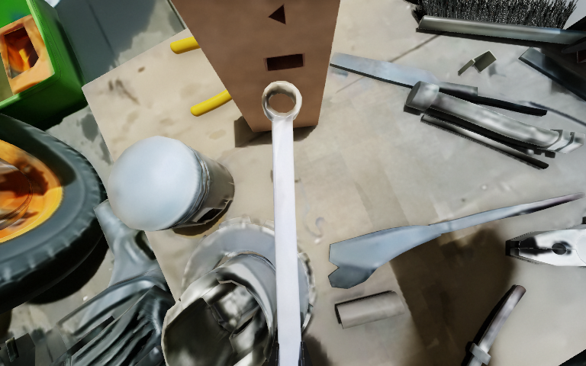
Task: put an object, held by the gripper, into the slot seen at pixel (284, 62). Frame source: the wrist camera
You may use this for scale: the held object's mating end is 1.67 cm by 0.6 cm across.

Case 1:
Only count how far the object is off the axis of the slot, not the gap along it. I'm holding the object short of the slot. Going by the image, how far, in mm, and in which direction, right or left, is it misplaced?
2.6 mm, left
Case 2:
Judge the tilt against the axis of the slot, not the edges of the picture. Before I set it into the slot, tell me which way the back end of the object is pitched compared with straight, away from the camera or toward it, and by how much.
Away from the camera by 3°
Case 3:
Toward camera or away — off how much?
13.7 mm toward the camera.
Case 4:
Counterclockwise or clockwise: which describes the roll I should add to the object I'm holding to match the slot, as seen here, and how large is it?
Counterclockwise, 11°.
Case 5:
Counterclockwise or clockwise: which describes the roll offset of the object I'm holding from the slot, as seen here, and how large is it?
Clockwise, 11°.
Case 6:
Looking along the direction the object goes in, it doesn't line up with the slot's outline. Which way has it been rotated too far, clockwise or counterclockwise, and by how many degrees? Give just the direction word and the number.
clockwise 11
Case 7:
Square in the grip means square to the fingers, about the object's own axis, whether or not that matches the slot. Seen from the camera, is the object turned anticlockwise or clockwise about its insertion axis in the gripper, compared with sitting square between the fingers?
Clockwise
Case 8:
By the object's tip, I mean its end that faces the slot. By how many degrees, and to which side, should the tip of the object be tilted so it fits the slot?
4° to the left
